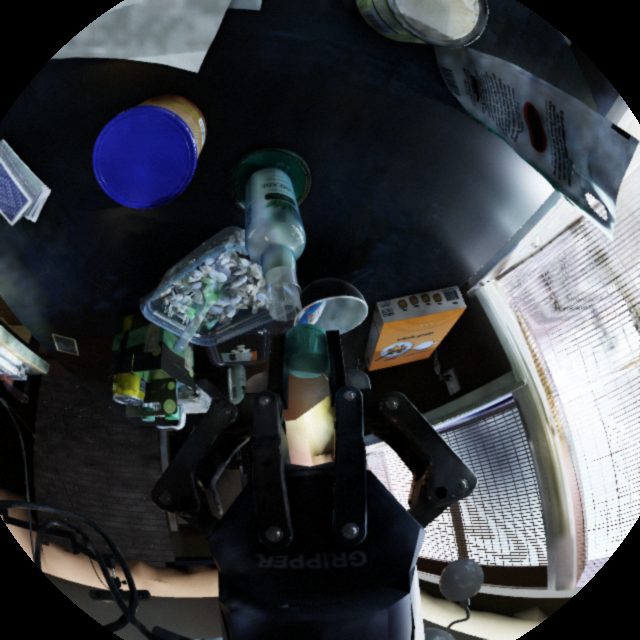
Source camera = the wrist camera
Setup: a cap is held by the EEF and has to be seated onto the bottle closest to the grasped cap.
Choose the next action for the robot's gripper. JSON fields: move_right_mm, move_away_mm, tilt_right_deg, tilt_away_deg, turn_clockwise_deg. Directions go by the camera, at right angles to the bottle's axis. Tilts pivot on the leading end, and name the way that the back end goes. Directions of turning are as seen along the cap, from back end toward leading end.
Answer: {"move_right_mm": -9.5, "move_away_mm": -1.6, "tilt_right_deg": 8, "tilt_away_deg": 15, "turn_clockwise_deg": 0}
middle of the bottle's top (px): (286, 312)
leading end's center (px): (306, 337)
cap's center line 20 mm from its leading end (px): (307, 365)
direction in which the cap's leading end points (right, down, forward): [-0.05, -0.70, 0.71]
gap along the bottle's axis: 1.9 cm
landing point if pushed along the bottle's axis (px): (301, 311)
